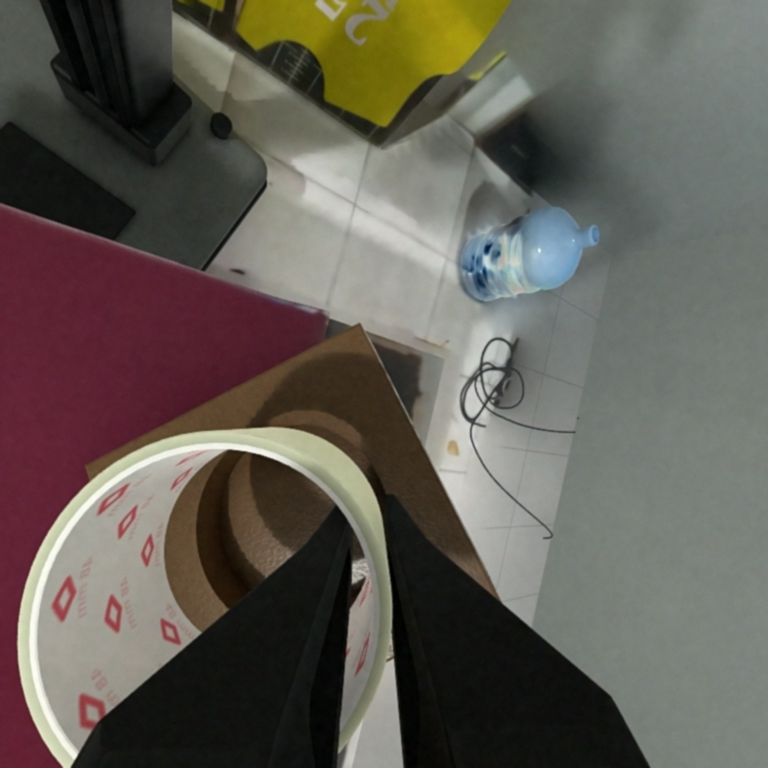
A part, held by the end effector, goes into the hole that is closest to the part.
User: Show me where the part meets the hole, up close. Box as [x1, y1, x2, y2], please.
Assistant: [120, 320, 490, 690]
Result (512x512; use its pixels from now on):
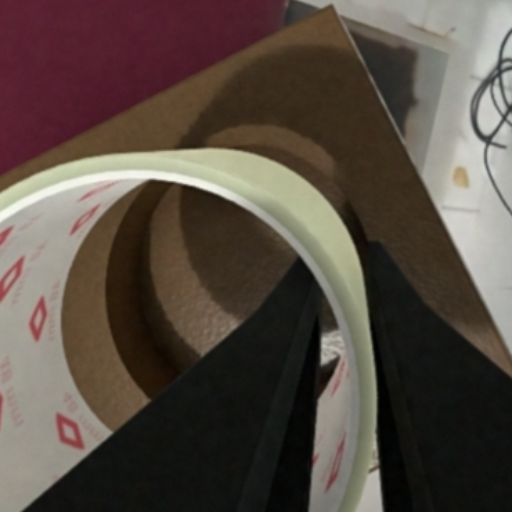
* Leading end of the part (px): x=207, y=308
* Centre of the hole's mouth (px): x=235, y=282
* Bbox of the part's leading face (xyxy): [45, 148, 365, 479]
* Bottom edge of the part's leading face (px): x=200, y=480
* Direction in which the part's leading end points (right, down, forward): [-0.04, 0.11, 0.99]
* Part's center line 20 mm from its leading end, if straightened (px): x=167, y=336
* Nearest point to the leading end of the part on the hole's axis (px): x=200, y=306
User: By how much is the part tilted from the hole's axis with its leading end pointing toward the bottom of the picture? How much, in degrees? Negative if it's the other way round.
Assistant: -2
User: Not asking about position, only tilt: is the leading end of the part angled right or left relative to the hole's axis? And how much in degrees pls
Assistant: 9° left
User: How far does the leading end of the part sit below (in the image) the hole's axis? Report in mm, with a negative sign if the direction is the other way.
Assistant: 0.3
